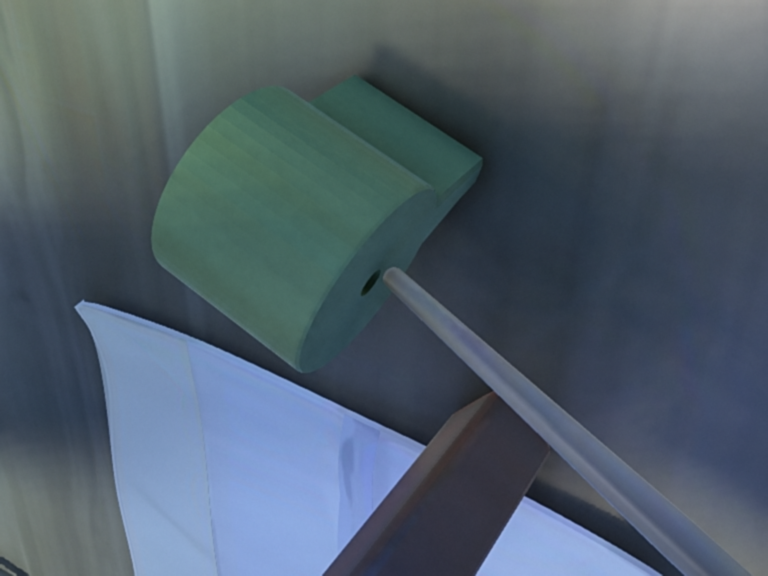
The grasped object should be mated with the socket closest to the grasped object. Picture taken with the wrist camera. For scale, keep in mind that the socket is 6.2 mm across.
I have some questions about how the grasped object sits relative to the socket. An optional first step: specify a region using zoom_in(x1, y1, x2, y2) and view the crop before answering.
zoom_in(280, 220, 490, 430)
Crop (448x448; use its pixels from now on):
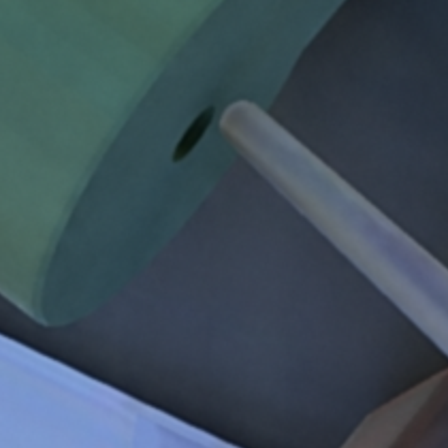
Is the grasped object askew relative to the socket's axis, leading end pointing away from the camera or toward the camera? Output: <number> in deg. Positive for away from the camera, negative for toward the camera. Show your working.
If it were straight, the grasped object would be seen about 77° from end-on
It's seen about 69° from end-on
Its rear end leans 77 - 69 = 8° toward the camera, so its leading end points away from the camera
Answer: 8
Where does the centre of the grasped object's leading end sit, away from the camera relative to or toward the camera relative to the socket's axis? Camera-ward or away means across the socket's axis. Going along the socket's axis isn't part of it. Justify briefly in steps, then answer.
Leading end at (227, 110), socket at (193, 134)
Gap along the axis ≈ 1.7 mm
Pushed straight in, it lands at (212, 99)
Its miss has a component of 5.3 px toward the camera
Scale that way ≈ 2.63 px/mm
Offset = 5.3 / 2.63 = 2.0 mm
Answer: Toward
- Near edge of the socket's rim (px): (186, 129)
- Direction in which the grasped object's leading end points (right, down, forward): [-0.69, -0.64, 0.35]
